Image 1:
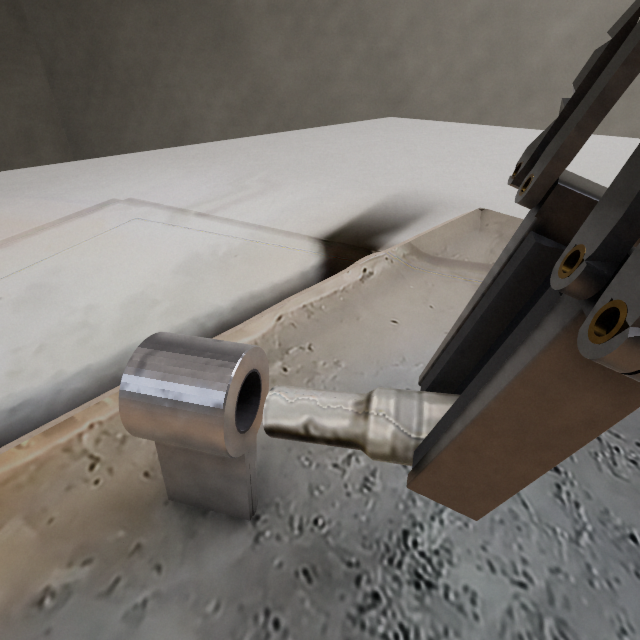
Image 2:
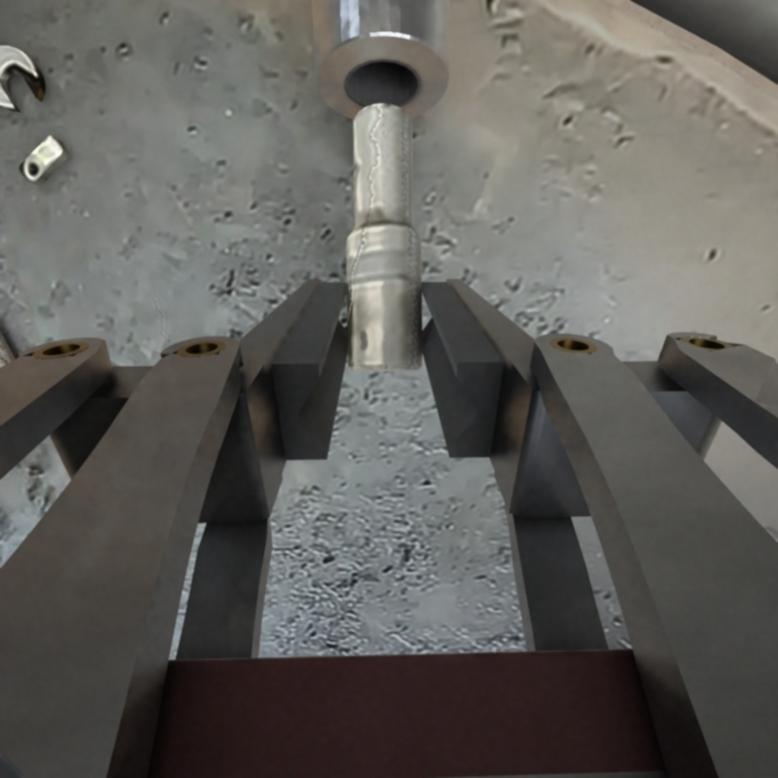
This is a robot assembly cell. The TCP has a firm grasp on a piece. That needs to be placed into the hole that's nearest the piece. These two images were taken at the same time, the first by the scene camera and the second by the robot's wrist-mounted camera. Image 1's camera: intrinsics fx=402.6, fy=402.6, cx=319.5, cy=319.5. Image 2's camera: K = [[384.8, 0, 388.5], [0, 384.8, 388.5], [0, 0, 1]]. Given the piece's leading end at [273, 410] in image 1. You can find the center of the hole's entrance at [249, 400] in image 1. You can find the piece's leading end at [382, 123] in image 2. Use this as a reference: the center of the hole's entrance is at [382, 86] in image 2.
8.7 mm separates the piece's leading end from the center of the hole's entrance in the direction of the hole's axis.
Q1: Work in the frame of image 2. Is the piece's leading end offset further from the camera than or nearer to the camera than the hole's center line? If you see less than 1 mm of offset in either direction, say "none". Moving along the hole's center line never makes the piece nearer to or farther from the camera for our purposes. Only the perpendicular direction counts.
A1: Further
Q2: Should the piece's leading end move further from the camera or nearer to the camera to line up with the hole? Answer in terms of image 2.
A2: Nearer
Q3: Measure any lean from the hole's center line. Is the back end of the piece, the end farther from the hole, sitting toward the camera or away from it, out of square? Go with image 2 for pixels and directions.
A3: Toward the camera
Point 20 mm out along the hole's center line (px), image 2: [384, 159]
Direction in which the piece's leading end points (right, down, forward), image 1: [-0.96, -0.05, 0.29]
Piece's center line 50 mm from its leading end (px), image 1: [421, 428]
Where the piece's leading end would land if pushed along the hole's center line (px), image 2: [381, 92]
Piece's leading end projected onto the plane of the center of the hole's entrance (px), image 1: [249, 406]
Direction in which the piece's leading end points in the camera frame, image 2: [-0.01, -1.00, -0.02]
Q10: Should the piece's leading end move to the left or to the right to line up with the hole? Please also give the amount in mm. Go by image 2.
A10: Right, 0.3 mm
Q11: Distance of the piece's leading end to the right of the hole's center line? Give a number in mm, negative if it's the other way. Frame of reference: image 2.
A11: -0.3
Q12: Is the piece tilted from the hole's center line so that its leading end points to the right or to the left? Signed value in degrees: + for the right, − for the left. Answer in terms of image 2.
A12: 1
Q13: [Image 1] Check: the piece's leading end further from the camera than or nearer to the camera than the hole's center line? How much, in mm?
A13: Further, 1.5 mm
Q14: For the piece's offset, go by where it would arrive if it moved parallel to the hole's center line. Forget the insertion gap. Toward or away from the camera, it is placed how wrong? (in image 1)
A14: Too far away from the camera
